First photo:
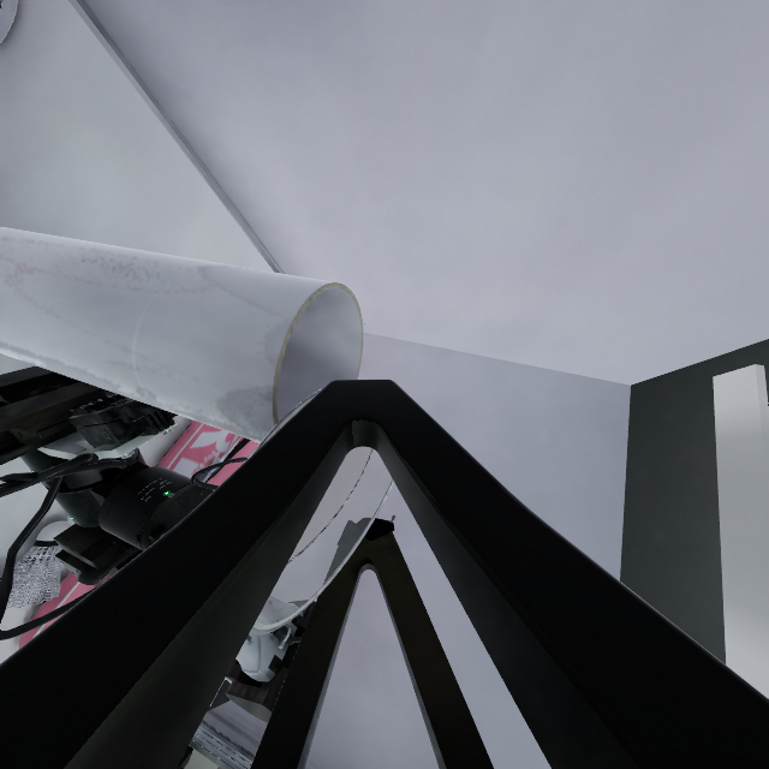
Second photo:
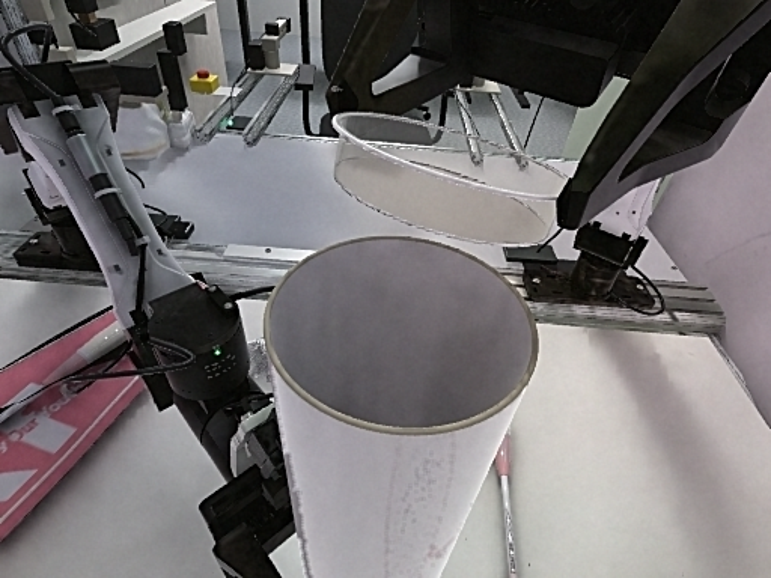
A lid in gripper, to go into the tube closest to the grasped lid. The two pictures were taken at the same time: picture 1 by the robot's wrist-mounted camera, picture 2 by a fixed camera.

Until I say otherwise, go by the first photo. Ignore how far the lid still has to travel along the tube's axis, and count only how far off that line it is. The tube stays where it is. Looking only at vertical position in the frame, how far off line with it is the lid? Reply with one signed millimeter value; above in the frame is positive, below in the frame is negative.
-33.3 mm

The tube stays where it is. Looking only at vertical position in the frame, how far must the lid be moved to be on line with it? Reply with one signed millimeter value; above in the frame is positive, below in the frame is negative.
+33.3 mm

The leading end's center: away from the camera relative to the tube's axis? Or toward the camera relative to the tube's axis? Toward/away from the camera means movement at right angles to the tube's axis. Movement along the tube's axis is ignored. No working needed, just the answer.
Toward

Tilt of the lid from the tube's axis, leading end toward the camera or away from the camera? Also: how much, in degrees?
Away, 10.6°

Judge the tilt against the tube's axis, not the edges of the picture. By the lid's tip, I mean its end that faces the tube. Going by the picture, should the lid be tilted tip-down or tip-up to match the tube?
tip-down

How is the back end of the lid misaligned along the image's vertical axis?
Tilted down
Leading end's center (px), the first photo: (322, 473)
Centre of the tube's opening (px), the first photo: (331, 372)
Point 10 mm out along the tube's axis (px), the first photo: (355, 378)
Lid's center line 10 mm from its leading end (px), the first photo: (347, 491)
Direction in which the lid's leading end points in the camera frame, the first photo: [-0.83, -0.36, 0.42]
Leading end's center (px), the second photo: (440, 196)
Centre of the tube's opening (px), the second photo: (402, 312)
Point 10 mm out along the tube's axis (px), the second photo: (406, 280)
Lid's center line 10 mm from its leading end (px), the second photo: (452, 160)
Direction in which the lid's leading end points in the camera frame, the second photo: [-0.24, 0.84, 0.48]
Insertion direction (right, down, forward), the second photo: [-0.07, 0.75, 0.66]
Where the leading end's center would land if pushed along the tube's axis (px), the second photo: (434, 235)
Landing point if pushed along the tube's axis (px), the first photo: (284, 460)

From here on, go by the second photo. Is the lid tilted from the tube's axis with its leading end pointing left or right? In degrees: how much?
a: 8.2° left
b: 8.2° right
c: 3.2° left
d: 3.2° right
a
